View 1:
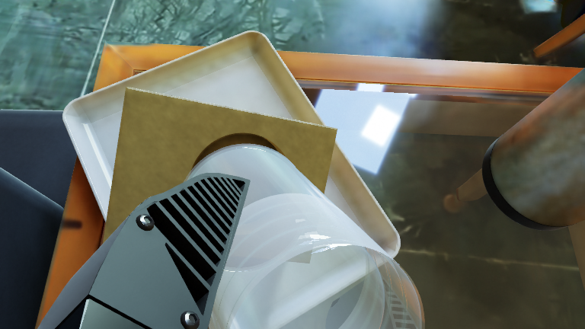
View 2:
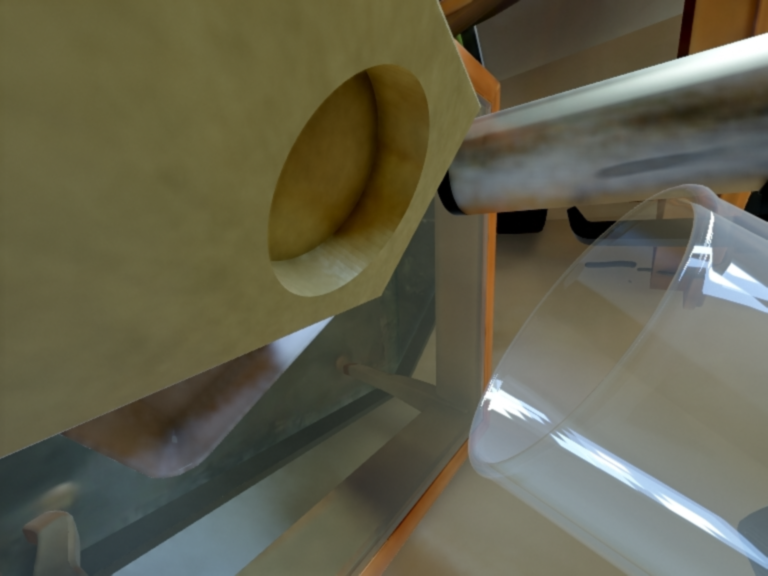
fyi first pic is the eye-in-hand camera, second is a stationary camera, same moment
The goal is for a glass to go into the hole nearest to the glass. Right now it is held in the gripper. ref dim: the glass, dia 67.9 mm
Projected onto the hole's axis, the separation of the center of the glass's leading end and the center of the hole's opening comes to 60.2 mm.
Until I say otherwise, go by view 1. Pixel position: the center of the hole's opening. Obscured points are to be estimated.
(242, 184)

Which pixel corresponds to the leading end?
(244, 208)

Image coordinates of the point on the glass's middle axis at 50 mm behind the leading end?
(264, 241)

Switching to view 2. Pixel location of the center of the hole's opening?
(363, 202)

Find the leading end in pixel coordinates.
(551, 328)

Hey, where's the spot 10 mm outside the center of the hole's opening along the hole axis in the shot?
(389, 218)

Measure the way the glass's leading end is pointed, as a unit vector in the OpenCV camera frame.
[-0.79, -0.54, 0.28]

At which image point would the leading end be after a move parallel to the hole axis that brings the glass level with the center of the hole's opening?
(350, 203)

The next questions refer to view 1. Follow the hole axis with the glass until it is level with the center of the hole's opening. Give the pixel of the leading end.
(231, 184)

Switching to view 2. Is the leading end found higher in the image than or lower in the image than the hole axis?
lower

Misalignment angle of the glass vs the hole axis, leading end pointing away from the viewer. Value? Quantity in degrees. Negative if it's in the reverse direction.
-0.9

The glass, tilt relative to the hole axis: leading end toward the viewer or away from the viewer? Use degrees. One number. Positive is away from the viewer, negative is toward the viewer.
-0.9

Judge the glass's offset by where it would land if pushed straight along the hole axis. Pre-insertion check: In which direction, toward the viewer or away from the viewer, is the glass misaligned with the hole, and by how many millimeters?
Toward the viewer, 7 mm

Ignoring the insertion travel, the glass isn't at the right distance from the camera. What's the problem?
It's too close to the camera.
